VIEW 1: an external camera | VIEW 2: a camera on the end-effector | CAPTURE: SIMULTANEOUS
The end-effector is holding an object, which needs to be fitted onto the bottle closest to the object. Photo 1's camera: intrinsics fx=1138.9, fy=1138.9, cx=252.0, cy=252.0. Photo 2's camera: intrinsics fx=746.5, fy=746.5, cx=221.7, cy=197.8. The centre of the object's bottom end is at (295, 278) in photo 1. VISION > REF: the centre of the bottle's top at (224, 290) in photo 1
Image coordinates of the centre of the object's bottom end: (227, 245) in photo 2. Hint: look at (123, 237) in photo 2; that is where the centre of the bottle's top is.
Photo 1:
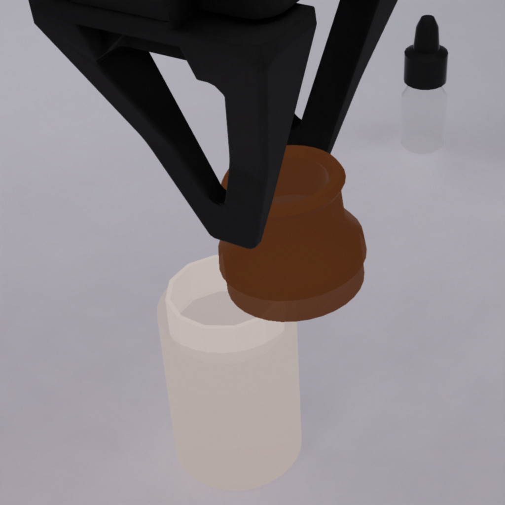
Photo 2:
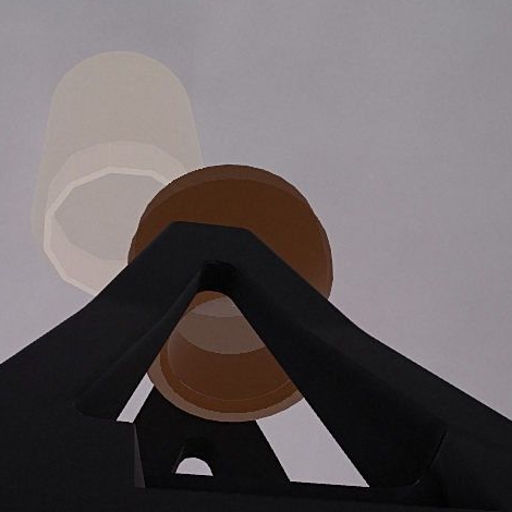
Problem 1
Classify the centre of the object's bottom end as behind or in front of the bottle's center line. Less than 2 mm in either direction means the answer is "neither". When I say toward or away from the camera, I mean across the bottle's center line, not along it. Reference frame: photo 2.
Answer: neither
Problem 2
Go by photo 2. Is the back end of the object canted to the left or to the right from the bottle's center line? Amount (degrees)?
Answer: Left, 4.6 degrees
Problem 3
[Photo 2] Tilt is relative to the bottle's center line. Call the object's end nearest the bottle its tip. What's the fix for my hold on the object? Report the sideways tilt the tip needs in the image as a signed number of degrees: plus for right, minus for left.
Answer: -4.6°
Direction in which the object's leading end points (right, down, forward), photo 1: [0.13, 0.81, 0.58]
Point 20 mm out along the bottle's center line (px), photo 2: (125, 293)
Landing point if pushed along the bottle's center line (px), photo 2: (222, 221)
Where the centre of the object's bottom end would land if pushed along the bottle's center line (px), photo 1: (296, 303)
